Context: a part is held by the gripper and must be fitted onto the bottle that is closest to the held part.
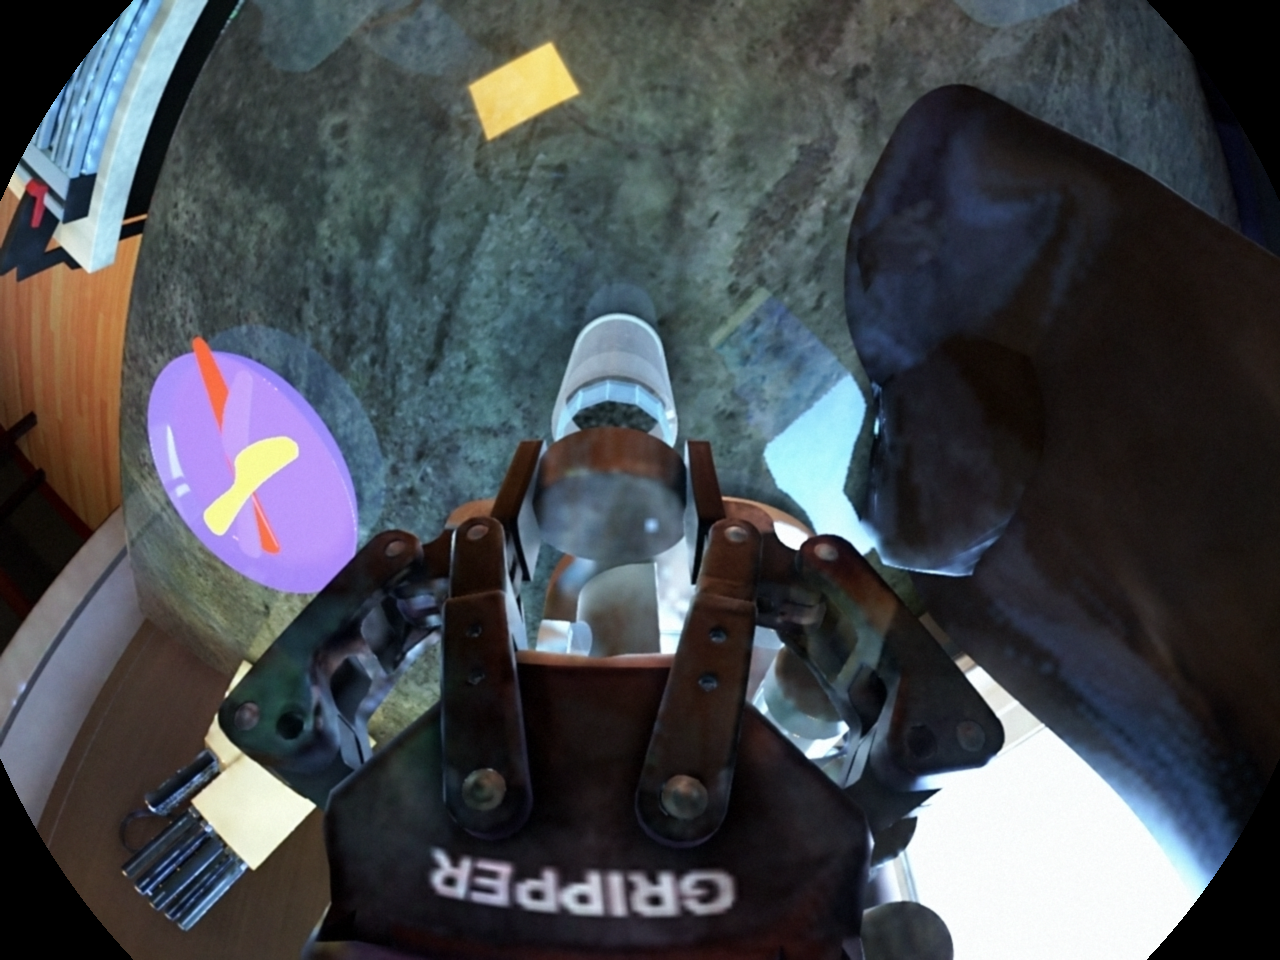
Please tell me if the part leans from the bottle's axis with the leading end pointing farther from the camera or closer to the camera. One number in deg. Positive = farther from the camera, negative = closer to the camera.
-17
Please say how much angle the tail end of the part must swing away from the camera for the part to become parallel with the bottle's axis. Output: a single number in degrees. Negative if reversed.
-17
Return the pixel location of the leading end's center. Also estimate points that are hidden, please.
[612, 478]
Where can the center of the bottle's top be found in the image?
[613, 450]
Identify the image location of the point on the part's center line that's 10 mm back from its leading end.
[610, 507]
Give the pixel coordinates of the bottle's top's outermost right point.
[672, 453]
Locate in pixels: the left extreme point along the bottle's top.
[554, 447]
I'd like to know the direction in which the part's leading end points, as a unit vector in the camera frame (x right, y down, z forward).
[0.00, -0.78, 0.63]
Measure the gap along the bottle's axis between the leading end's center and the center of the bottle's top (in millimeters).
15
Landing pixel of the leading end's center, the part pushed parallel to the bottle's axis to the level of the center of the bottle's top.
[613, 451]
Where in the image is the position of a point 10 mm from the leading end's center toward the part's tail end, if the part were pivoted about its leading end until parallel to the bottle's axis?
[611, 499]
